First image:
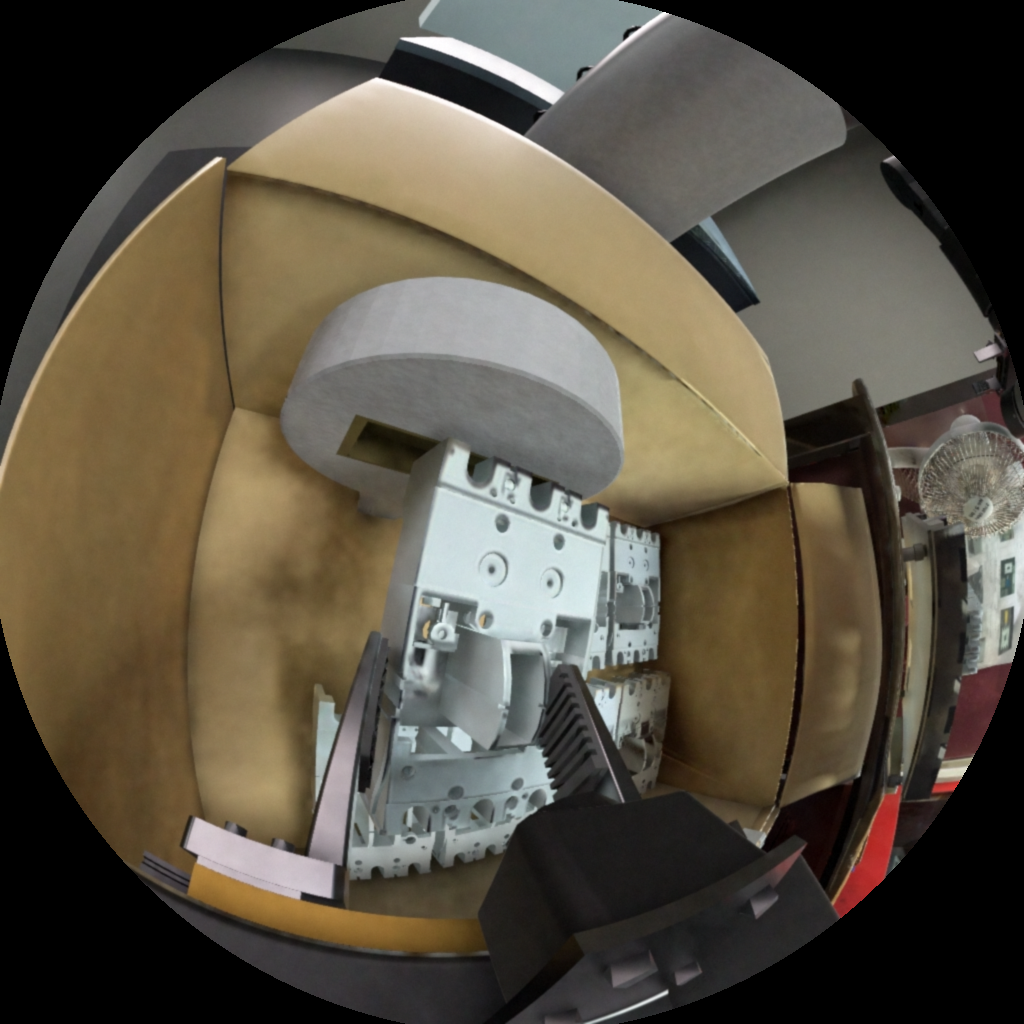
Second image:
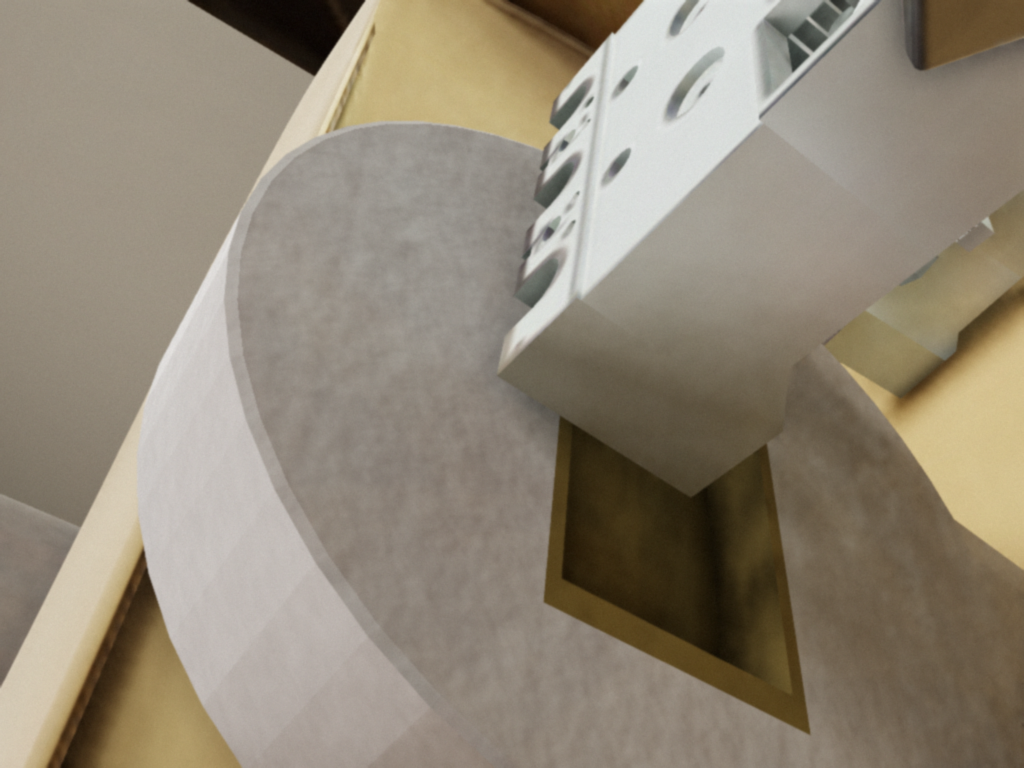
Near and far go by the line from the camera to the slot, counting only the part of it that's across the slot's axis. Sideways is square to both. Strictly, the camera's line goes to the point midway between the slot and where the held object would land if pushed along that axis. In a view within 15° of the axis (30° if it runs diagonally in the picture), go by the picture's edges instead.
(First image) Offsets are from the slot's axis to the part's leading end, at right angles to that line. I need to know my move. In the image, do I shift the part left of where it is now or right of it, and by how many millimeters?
Left of it, 27 mm
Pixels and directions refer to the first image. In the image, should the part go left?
Yes
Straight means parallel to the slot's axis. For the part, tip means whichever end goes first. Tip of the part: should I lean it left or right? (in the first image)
Left.
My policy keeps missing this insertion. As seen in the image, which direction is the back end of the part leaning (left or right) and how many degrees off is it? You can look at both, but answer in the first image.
Left, 6 degrees
